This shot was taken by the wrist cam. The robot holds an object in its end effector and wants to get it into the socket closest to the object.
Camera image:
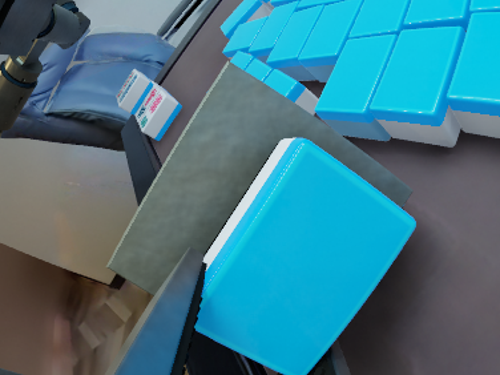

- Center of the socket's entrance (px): x=284, y=242
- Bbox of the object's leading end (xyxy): [185, 135, 381, 339]

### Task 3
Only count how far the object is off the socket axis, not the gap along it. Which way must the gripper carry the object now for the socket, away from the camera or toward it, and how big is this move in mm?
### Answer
Away from the camera, 1.8 mm.
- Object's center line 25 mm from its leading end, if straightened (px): x=298, y=283
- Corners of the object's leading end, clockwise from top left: x=283, y=135, x=381, y=205, x=285, y=339, x=185, y=284

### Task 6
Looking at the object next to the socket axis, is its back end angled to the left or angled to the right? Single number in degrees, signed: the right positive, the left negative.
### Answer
5

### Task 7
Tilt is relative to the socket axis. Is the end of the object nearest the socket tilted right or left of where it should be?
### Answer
left
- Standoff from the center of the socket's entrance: 7.4 mm
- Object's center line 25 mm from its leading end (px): x=305, y=276
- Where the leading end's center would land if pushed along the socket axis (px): x=283, y=237
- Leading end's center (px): x=285, y=245
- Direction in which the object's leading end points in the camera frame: [-0.03, -0.16, 0.99]

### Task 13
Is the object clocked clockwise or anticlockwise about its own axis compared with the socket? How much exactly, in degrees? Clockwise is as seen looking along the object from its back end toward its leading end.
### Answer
0 degrees
